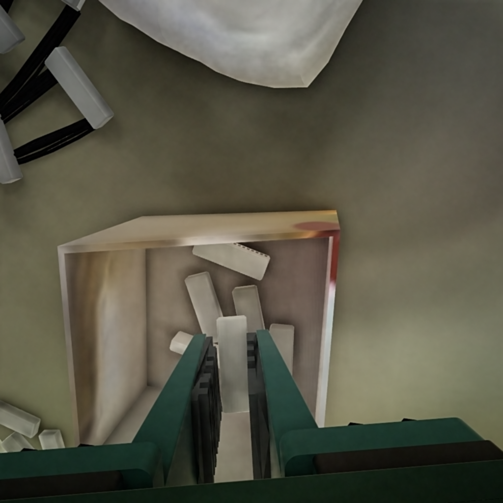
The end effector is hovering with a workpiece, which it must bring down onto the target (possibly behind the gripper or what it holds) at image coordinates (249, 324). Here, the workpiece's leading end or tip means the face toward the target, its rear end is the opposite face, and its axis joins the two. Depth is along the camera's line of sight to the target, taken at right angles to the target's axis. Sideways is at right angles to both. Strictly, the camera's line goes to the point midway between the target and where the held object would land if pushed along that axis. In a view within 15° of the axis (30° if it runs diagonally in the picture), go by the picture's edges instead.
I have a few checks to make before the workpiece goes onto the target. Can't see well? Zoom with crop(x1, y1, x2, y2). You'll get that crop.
crop(160, 230, 370, 440)
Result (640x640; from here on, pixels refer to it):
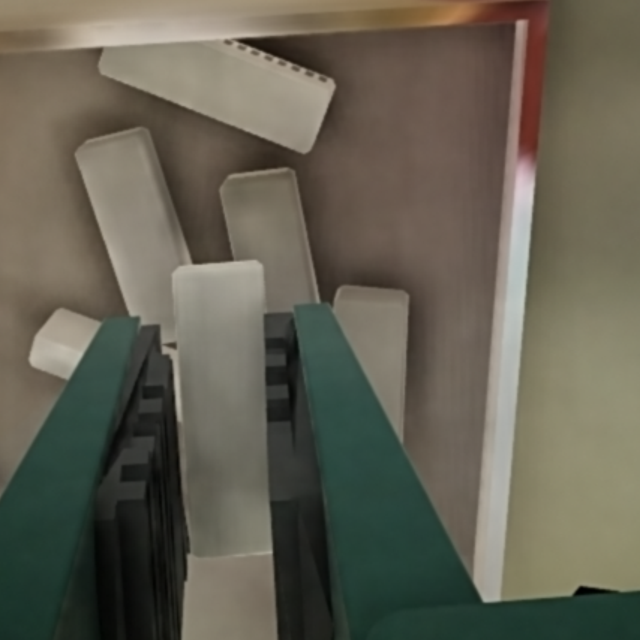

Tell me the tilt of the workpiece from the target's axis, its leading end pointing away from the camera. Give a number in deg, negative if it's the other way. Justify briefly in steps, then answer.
If it were straight, the workpiece would be seen about 32° from end-on
It's seen about 9° from end-on
Its rear end leans 32 - 9 = 23° nearer to the camera, so its leading end points further from the camera
=> +23

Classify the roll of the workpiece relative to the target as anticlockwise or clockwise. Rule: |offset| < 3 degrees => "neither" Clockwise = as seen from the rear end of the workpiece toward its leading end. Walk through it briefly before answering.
Across its leading end, its midline runs from [184, 405] to [272, 397]
Matched to the target, that would run from [184, 408] to [272, 394]
So it's rolled about 5° clockwise
=> Clockwise

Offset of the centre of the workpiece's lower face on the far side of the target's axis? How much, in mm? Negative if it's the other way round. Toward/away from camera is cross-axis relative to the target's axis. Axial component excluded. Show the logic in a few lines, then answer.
Leading end at [228, 401], target at [273, 286]
Gap along the axis ≈ 34.2 mm
Pushed straight on, it lands at [279, 281]
Its miss has a component of 7.3 px nearer to the camera
Scale that way ≈ 6.29 px/mm
Offset = 7.3 / 6.29 = 1.2 mm
=> -1.2
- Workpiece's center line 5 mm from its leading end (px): [227, 408]
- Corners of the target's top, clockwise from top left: [216, 186], [288, 177], [329, 384], [259, 391]
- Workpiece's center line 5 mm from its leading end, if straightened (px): [219, 423]
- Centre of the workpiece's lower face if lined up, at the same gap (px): [221, 407]
